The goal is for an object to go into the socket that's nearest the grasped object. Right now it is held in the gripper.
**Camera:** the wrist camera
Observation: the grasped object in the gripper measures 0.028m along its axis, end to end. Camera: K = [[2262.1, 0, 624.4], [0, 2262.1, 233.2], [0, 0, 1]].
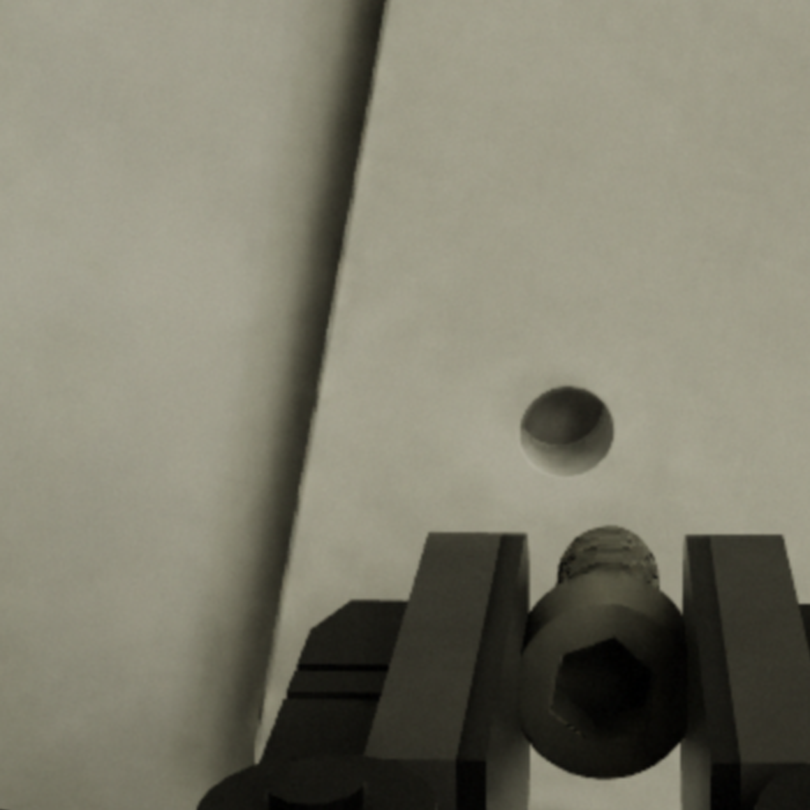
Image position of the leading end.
x=608, y=575
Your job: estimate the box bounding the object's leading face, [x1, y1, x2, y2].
[558, 526, 658, 623]
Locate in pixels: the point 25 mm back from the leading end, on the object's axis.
x=604, y=679
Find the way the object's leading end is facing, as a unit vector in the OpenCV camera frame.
[0.00, -0.13, 0.99]
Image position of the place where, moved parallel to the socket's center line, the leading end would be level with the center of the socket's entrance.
x=573, y=435
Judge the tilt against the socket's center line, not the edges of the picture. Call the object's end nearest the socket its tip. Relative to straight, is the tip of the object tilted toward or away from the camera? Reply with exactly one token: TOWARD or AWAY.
AWAY
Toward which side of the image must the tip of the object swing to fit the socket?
Left
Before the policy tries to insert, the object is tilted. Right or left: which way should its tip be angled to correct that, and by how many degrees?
Left, 5 degrees
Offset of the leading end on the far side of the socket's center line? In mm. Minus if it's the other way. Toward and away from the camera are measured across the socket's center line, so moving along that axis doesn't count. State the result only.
0.5
